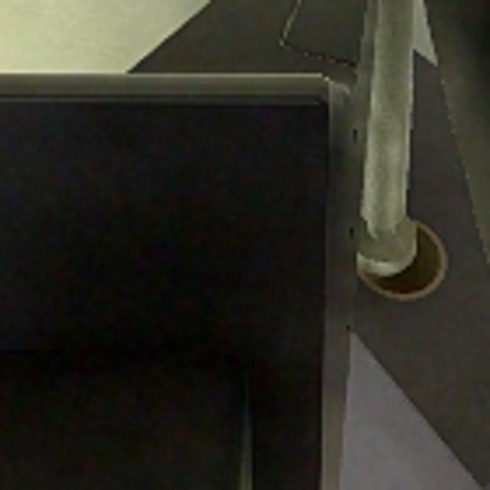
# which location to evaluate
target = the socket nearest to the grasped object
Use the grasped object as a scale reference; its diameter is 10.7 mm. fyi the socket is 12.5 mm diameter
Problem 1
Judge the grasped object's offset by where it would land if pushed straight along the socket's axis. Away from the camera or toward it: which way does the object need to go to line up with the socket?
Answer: away
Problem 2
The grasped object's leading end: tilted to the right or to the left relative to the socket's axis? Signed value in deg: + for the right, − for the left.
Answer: 1
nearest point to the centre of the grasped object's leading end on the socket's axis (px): [400, 245]
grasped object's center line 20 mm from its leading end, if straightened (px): [386, 146]
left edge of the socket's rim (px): [358, 249]
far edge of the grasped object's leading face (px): [382, 222]
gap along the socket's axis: 2.1 mm
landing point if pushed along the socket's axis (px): [379, 262]
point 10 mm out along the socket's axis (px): [402, 205]
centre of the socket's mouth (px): [399, 255]
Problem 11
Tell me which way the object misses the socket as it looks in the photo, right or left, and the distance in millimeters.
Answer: Left, 2.9 millimeters
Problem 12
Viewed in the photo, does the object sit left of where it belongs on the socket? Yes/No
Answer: Yes
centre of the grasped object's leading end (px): [380, 251]
